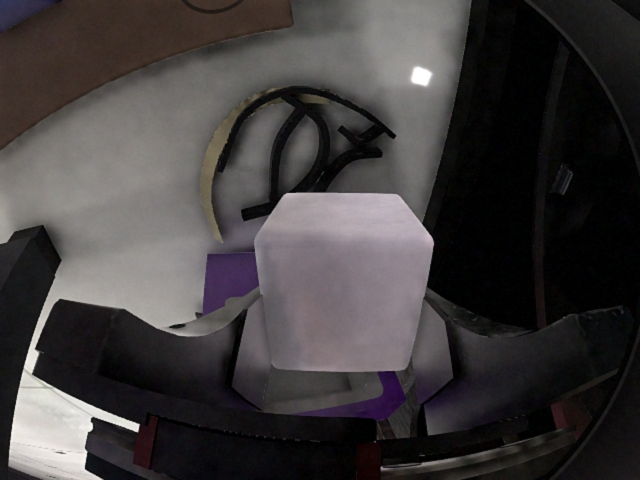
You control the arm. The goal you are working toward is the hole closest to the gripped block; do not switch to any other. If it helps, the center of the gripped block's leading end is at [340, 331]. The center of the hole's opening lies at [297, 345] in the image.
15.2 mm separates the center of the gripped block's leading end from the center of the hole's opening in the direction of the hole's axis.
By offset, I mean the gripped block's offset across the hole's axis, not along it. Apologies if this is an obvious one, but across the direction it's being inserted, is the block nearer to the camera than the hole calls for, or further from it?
further
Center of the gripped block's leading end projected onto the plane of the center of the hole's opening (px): [335, 344]
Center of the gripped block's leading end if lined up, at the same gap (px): [299, 332]
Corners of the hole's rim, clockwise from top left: [236, 305], [337, 298], [369, 386], [243, 404]
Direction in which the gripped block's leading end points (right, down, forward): [0.01, 0.92, 0.39]
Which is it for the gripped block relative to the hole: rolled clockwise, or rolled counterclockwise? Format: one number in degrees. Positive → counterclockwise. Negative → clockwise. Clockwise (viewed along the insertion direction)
-17
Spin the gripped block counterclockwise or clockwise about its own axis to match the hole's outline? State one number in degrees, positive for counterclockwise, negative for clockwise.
17
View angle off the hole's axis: 32 degrees
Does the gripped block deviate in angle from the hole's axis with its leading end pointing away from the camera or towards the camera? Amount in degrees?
Towards, 13 degrees
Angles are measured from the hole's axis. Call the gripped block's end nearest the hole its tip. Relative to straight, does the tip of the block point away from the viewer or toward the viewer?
toward
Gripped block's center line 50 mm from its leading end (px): [342, 254]
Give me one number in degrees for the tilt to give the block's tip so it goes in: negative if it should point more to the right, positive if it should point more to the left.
+11°
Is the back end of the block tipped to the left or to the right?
left
